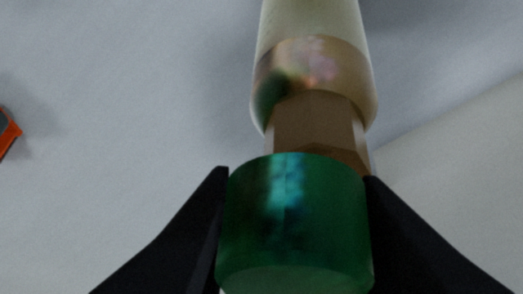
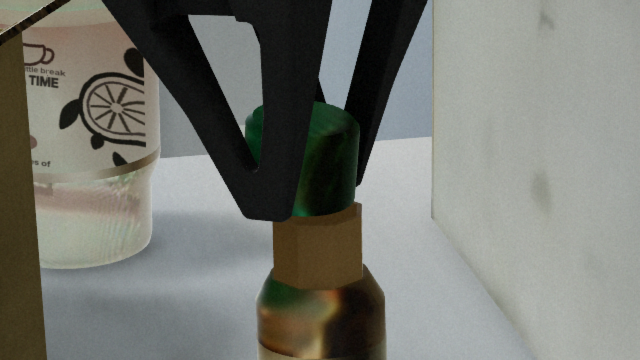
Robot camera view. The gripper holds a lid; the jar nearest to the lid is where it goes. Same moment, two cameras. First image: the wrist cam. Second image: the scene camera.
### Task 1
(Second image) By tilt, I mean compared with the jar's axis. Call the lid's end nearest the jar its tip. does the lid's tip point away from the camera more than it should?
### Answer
yes
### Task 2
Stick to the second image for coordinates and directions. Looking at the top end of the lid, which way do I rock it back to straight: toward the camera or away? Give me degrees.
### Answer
Away from the camera, 4.3°
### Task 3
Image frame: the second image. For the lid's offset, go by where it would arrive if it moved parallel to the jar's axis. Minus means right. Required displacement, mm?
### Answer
-5.1 mm
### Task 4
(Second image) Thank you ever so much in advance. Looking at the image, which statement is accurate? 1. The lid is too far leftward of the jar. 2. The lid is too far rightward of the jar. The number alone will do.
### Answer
1
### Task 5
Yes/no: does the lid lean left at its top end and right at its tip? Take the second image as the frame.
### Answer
no
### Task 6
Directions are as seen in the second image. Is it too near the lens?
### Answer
Yes
